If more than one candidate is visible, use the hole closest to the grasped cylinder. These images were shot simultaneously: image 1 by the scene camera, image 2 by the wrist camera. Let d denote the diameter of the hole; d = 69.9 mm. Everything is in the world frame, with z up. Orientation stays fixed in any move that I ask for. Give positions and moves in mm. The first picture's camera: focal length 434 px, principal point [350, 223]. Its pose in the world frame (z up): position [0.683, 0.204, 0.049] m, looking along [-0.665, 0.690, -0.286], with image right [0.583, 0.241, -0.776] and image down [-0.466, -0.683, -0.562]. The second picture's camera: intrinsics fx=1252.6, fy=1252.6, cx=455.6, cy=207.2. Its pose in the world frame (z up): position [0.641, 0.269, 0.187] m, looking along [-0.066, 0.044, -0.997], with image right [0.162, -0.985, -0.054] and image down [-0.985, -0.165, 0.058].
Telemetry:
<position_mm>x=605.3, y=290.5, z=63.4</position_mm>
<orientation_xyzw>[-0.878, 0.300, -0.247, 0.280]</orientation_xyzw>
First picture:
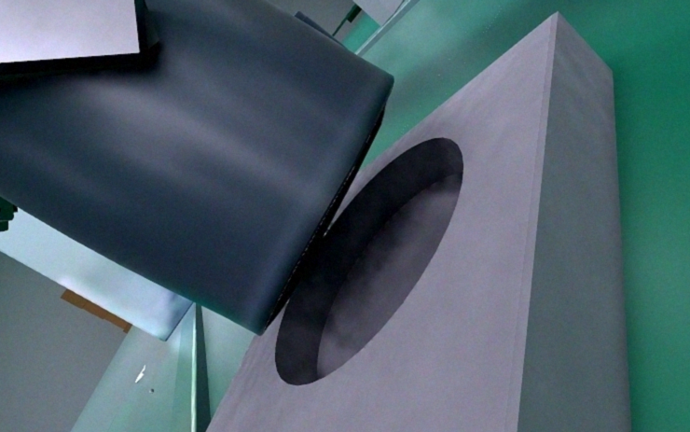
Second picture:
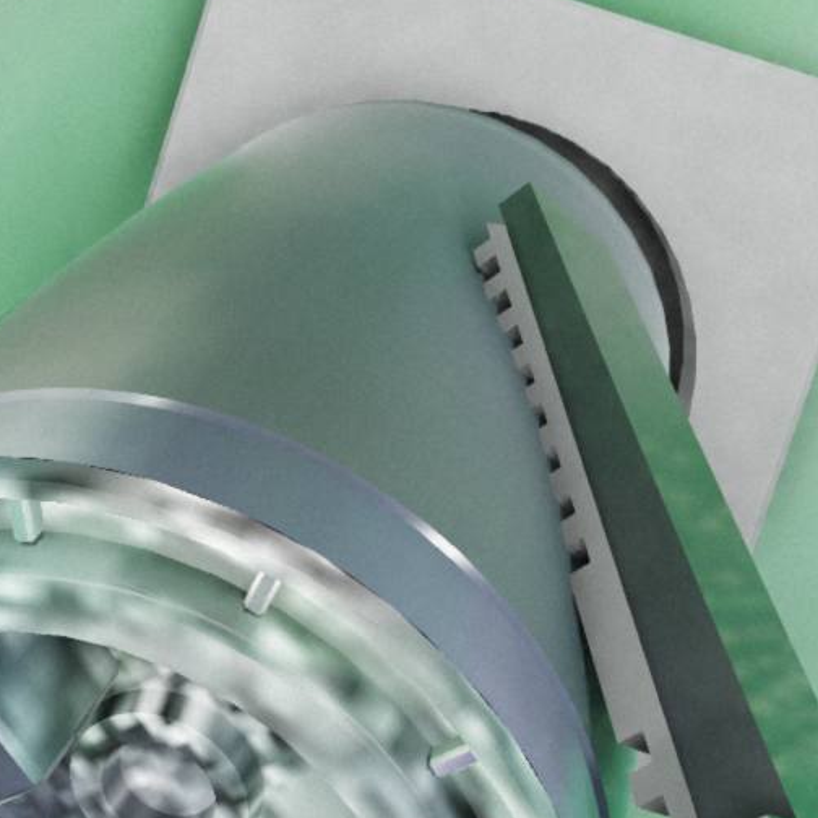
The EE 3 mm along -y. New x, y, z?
x=605.3, y=287.5, z=63.4
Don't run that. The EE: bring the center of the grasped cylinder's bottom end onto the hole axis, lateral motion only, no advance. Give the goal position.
x=603.4, y=285.6, z=63.4
